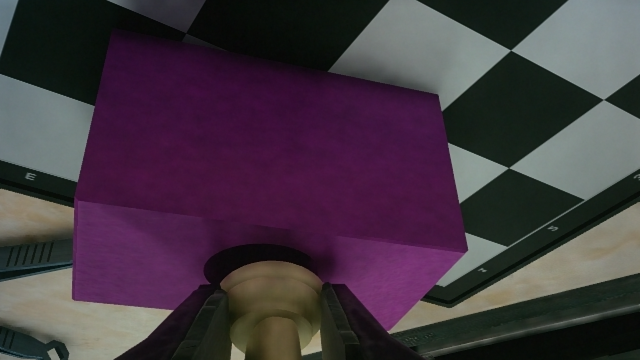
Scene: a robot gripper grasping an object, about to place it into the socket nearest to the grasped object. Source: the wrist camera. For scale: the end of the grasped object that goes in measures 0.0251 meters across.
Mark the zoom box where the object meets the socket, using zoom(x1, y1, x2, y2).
zoom(170, 130, 400, 360)
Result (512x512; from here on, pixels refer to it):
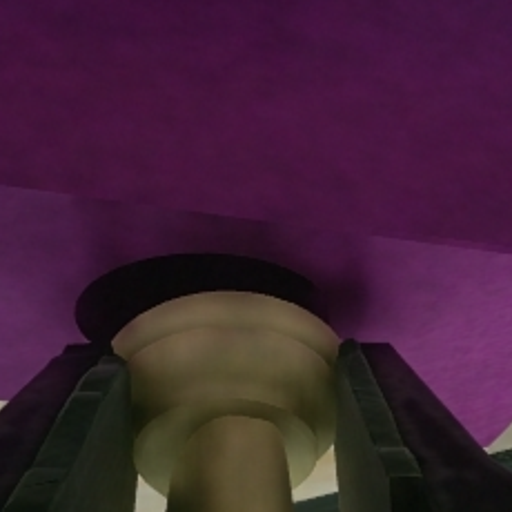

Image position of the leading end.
[226, 368]

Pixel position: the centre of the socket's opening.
[203, 317]

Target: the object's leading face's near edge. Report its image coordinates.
[228, 286]

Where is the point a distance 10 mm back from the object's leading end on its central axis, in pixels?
[225, 450]

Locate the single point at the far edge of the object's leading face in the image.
[224, 441]

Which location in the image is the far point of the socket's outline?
[203, 374]

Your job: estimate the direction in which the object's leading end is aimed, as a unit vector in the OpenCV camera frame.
[-0.05, -0.66, 0.75]

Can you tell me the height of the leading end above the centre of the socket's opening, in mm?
5

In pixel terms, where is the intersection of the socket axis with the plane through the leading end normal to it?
[202, 361]

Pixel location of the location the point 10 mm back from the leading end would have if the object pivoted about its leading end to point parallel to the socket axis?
[225, 461]

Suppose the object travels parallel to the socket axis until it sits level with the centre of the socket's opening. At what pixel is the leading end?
[226, 325]

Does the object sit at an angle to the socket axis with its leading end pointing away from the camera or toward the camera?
Away

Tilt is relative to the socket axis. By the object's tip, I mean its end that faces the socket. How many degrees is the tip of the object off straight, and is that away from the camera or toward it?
12°, away from the camera

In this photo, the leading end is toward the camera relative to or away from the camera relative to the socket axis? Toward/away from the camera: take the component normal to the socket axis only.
Away
